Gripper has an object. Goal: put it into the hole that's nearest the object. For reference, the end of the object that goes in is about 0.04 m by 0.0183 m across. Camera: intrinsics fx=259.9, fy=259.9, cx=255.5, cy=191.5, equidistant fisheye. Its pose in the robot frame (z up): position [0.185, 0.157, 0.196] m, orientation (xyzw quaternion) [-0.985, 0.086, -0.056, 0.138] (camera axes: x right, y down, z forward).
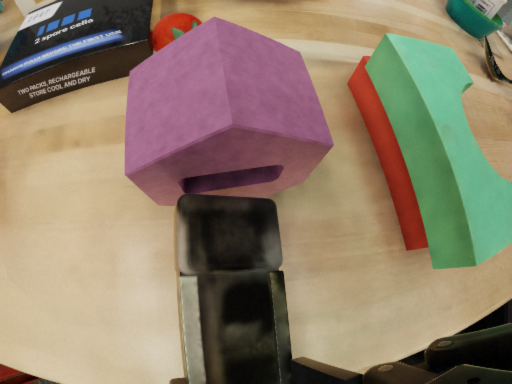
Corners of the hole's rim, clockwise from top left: (176, 179), (286, 163), (277, 180), (185, 194)

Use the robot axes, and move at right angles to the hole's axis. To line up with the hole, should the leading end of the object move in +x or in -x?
+x

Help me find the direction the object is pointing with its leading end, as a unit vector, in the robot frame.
[0.10, 0.99, -0.10]
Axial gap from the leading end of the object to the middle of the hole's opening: 9 mm

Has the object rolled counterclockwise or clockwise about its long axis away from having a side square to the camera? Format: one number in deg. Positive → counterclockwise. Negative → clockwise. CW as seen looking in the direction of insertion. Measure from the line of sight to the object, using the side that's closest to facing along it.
-19
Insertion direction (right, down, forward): [-0.18, -0.95, 0.26]
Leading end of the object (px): (225, 200)
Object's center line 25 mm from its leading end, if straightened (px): (236, 262)

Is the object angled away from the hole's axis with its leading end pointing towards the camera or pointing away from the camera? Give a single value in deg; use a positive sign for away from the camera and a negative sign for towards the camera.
6

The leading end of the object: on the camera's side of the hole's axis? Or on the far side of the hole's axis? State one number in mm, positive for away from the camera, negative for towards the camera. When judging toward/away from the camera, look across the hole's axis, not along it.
-4

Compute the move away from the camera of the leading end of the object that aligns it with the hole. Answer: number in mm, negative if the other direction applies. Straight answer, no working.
4
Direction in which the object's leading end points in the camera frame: [-0.09, -0.93, 0.36]

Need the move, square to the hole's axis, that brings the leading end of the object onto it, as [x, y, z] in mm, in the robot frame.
[4.0, 0.0, -3.9]

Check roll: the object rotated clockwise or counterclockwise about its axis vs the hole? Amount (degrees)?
19° clockwise

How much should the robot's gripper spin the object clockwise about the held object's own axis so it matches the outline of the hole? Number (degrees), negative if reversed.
-19

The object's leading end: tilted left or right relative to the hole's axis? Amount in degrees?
6° right

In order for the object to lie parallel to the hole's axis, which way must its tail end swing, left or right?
Right
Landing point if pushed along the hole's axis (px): (222, 178)
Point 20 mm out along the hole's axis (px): (239, 226)
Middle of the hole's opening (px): (231, 180)
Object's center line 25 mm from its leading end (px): (229, 263)
